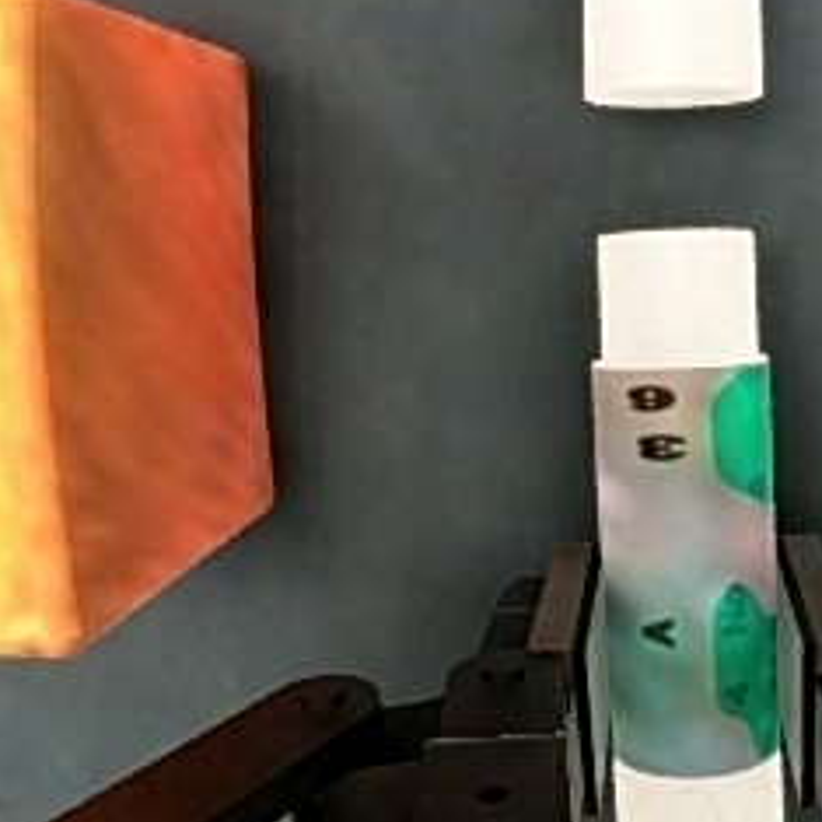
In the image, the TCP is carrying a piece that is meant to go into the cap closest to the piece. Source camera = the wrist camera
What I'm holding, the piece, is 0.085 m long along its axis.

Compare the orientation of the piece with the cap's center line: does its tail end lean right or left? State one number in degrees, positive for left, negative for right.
-1
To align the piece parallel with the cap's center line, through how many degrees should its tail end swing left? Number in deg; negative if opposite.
1
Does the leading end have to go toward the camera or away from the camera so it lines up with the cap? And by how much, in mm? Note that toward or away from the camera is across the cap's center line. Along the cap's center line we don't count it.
Can't tell exactly from this view: somewhere between 11 mm toward and 6 mm away. I'd look again from closer, or from another side.
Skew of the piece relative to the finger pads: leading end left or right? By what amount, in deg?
0°
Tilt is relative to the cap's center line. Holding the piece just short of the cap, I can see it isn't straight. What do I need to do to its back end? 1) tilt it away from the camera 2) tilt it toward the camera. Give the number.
1
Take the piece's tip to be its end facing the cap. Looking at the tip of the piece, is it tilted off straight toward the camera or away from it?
Away
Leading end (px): x=675, y=234
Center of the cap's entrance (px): x=673, y=97
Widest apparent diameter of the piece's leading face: 154 px
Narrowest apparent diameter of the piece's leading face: 10 px
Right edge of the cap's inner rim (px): x=751, y=96
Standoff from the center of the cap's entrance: 18 mm
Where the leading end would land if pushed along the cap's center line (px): x=672, y=95
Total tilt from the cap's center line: 4°
